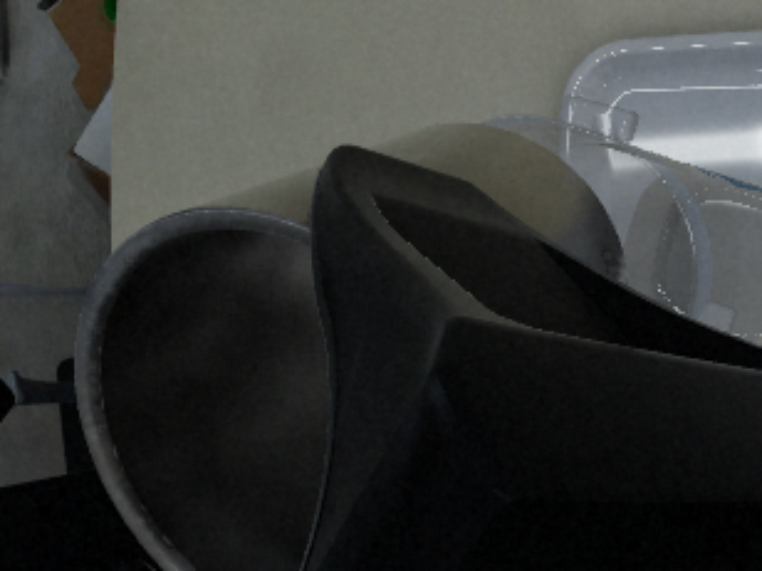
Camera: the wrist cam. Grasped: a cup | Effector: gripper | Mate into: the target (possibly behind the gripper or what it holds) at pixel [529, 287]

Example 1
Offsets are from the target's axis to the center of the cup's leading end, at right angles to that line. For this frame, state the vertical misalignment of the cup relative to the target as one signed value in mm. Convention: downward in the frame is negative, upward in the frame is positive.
+2 mm
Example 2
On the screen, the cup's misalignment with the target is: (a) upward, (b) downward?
(a) upward
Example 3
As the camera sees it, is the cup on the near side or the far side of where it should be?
the far side
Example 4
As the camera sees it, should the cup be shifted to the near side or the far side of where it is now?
the near side
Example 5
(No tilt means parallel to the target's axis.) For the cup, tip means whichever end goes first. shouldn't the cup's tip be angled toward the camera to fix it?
yes
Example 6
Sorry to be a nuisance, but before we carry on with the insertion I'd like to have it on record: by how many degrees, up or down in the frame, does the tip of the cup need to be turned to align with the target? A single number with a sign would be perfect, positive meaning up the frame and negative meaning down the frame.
-16°
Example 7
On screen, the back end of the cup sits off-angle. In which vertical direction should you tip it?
Up
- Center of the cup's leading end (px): [467, 285]
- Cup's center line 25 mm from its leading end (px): [422, 325]
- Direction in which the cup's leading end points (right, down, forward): [0.27, -0.21, 0.94]
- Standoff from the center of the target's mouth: 19 mm
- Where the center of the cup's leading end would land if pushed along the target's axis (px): [512, 280]
